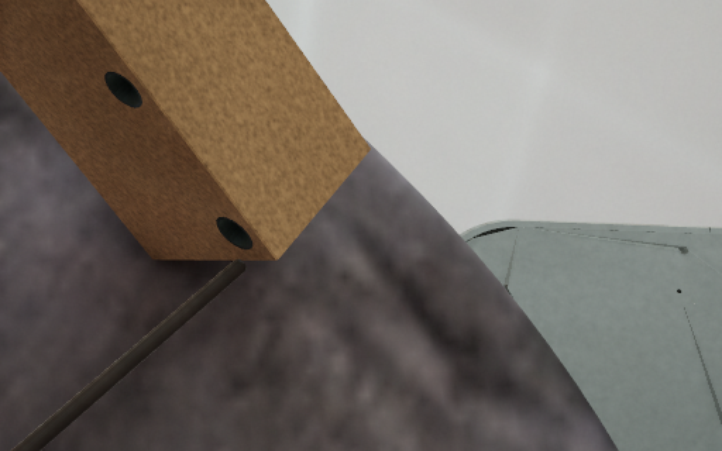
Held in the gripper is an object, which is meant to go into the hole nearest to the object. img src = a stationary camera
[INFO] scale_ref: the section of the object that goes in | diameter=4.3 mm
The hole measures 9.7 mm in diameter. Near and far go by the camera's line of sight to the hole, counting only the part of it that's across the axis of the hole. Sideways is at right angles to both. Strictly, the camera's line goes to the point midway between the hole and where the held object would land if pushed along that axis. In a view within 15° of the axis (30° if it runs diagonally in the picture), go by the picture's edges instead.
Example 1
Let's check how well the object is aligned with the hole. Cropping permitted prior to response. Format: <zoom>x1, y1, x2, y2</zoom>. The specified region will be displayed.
<zoom>160, 180, 320, 340</zoom>
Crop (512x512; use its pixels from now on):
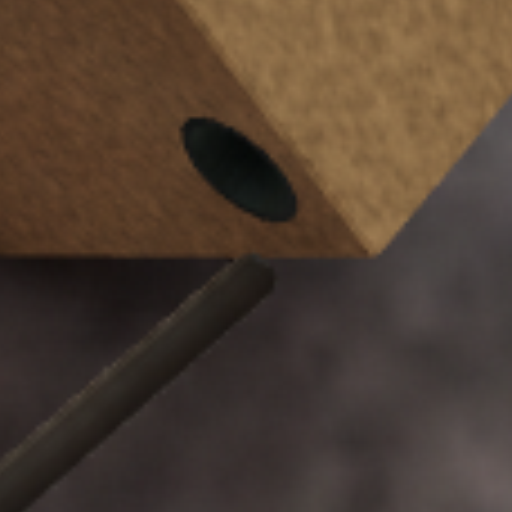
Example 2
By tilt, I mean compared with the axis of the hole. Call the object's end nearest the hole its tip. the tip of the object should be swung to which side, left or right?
left
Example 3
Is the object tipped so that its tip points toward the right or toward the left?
Its tip points toward the right.
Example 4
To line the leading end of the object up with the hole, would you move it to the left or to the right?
left
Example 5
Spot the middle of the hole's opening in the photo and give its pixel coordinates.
(239, 170)
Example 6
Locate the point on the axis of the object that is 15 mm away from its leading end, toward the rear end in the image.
(127, 386)
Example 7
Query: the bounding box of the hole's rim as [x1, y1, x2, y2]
[190, 125, 288, 214]
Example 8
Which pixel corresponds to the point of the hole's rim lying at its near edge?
(255, 150)
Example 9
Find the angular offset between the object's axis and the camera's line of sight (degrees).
71.0
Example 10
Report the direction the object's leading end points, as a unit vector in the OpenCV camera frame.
[0.69, -0.61, 0.39]
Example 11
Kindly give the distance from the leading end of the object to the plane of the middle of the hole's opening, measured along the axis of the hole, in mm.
5
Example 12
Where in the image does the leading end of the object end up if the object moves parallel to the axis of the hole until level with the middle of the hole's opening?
(303, 221)
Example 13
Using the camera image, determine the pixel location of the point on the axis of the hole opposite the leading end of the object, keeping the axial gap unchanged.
(199, 216)
